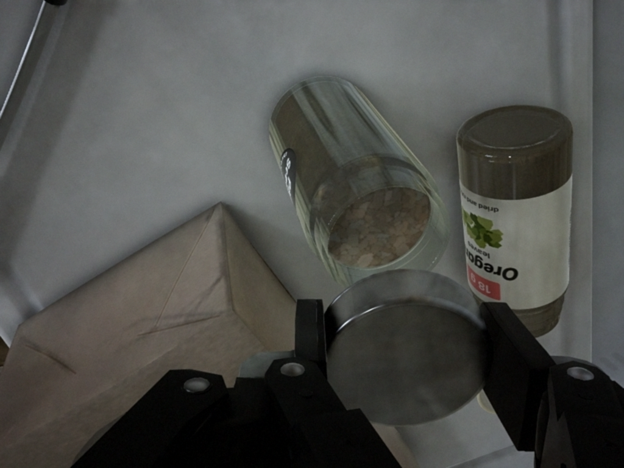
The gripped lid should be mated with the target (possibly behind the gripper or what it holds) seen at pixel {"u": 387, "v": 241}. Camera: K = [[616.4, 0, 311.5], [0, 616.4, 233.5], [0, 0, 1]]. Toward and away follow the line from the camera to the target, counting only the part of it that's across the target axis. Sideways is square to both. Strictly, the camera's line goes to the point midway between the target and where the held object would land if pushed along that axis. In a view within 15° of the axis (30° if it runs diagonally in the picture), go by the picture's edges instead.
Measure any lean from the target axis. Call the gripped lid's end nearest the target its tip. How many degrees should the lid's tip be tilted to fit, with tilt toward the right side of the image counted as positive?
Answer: -9°

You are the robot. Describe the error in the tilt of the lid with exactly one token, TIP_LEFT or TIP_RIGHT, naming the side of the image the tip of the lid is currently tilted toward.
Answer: TIP_RIGHT

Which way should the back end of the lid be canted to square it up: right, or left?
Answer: It should be canted right.

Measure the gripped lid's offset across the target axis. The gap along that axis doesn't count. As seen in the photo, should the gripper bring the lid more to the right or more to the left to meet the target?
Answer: It should bring it more to the right.

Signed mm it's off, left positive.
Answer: 9.2 mm

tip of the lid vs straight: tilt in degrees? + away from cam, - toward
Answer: +5°

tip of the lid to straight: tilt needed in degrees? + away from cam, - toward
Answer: -5°

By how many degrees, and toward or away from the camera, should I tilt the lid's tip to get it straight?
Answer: 5 degrees, toward the camera.

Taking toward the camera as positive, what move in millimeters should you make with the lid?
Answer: 13.4 mm

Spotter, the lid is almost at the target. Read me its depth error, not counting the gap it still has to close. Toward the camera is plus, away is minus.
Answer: -13.4 mm

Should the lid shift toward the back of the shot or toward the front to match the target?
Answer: Toward the front
